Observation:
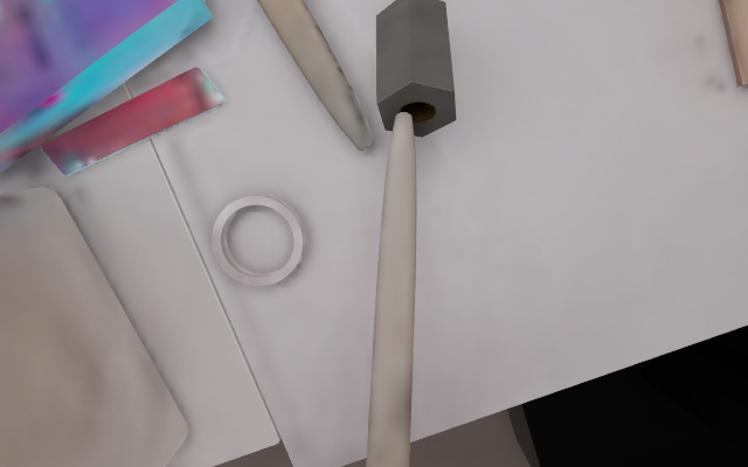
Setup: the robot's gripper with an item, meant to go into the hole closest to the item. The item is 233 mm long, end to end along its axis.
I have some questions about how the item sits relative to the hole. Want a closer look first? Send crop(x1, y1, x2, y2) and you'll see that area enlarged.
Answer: crop(330, 80, 480, 230)
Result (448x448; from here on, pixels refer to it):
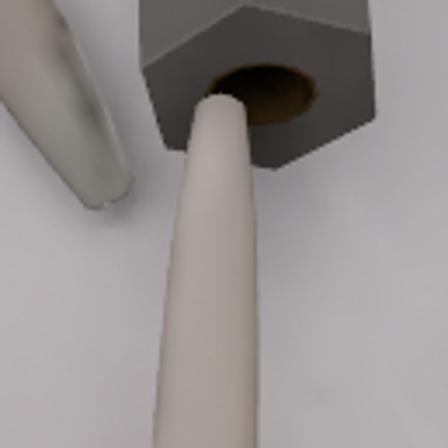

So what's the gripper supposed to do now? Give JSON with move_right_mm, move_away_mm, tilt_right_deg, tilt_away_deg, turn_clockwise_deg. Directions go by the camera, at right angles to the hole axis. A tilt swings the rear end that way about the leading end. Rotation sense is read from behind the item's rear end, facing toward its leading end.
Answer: {"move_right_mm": 6.2, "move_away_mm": 0.7, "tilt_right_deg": 4, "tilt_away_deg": -4, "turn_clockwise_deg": 0}

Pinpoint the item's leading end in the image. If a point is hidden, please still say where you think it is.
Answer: (220, 101)

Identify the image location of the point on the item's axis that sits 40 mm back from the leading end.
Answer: (210, 344)

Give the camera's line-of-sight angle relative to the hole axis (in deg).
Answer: 51°

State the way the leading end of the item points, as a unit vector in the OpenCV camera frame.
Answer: [0.06, -0.95, 0.32]

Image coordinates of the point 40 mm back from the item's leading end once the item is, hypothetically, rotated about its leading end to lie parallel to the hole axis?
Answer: (229, 334)

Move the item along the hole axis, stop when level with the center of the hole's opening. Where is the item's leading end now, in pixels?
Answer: (220, 95)
